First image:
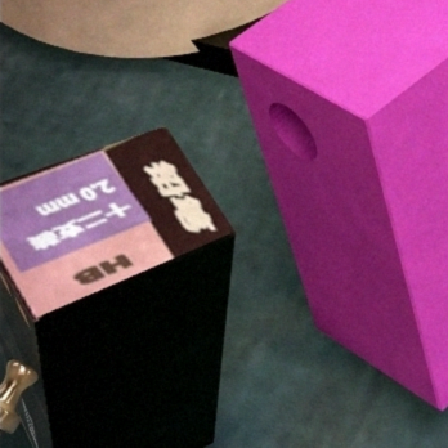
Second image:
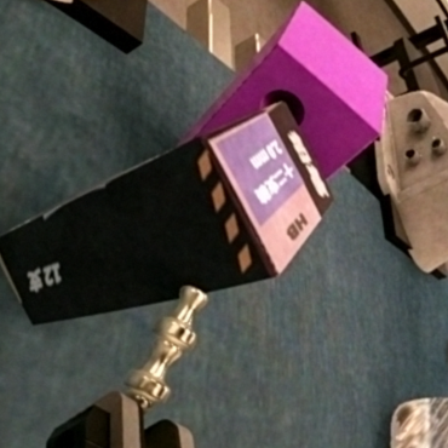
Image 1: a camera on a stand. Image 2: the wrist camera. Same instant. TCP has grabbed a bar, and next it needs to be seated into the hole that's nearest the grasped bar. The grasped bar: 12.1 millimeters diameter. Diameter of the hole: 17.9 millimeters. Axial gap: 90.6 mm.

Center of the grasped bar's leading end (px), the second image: (196, 289)
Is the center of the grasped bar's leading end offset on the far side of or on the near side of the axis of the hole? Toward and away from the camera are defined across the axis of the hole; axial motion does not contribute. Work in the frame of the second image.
Far side
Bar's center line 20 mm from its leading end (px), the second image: (163, 355)
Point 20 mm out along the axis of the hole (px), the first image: (235, 175)
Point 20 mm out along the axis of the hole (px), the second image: (270, 137)
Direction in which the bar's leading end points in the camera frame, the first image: [0.51, -0.83, 0.23]
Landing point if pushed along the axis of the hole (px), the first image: (303, 153)
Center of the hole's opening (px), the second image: (282, 110)
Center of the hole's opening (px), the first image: (293, 131)
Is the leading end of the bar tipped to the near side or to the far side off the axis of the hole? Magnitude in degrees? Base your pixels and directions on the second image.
22° to the near side
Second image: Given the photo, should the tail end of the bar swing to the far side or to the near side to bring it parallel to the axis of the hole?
Near side
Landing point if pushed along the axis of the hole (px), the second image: (276, 124)
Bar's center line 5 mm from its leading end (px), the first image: (15, 382)
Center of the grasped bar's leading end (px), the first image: (27, 364)
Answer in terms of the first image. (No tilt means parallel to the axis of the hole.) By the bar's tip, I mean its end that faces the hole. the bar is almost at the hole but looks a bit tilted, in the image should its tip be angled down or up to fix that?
its tip should be angled down.
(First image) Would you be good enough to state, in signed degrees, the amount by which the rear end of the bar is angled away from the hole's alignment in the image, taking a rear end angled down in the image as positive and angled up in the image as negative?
+20°
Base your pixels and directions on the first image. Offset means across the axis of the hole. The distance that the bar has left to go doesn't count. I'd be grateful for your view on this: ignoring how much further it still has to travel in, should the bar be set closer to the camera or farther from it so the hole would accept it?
closer
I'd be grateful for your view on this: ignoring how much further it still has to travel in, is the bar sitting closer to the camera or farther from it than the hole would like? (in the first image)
farther
